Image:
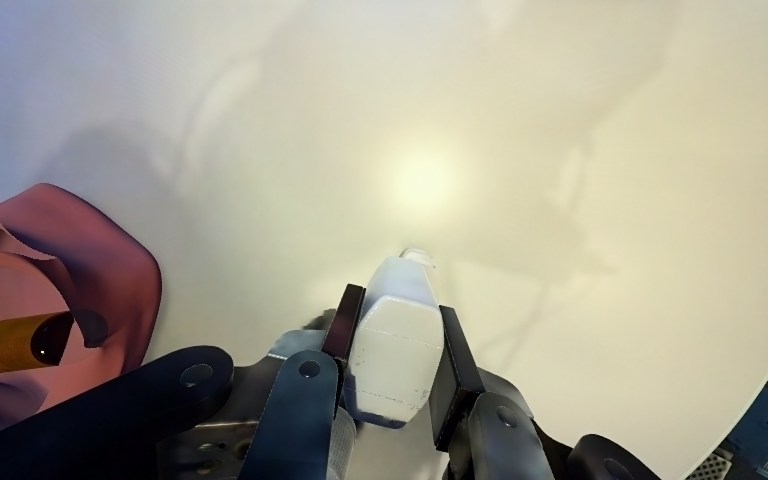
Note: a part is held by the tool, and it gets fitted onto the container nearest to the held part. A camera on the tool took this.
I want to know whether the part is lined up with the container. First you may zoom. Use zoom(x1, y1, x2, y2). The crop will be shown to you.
zoom(300, 210, 510, 420)
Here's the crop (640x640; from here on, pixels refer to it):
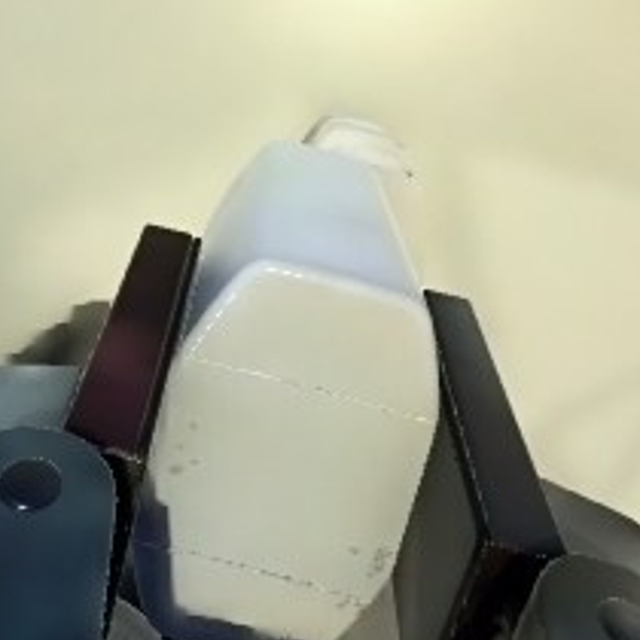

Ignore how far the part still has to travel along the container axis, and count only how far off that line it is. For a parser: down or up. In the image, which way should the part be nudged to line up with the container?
down

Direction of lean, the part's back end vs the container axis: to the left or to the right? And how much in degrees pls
right, 1°

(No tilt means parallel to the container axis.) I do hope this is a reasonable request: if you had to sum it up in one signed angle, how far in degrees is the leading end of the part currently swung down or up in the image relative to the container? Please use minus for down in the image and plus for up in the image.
+10°

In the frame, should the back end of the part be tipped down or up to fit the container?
up
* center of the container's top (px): (351, 274)
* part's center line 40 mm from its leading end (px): (280, 452)
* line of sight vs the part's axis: 26°
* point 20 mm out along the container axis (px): (358, 310)
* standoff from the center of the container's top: 15.9 mm
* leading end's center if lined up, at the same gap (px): (356, 302)
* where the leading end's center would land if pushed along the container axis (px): (288, 256)
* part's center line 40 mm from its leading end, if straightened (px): (272, 388)
